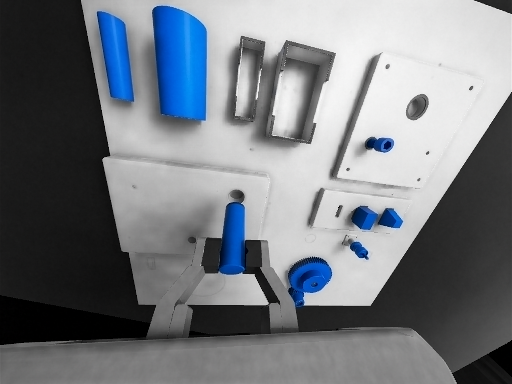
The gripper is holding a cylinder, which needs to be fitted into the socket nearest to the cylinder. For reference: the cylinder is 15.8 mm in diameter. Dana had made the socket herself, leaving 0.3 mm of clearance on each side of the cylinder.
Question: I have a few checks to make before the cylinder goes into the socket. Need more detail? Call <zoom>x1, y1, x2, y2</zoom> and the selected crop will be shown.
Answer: <zoom>150, 170, 280, 300</zoom>
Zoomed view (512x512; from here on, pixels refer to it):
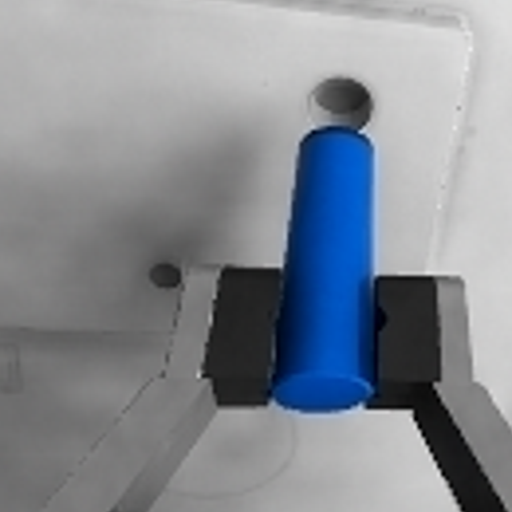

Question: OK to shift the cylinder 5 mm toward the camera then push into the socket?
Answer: No. That move goes the wrong way. Tilt the cylinder's rear end 21.1° toward the camera, pivoting on its leading end. Move the cylinder 5 mm away from the camera. Then push it straight in.
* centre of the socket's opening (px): (339, 107)
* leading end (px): (336, 149)
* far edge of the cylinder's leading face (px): (334, 173)
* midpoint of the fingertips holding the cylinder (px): (328, 276)
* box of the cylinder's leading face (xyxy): [298, 124, 373, 173]
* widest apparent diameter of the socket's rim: 65 px
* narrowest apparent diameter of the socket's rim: 58 px
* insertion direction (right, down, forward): [-0.09, -0.39, 0.92]
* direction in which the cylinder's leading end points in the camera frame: [-0.05, -0.69, 0.72]
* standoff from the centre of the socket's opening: 32 mm
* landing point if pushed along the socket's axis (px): (340, 90)
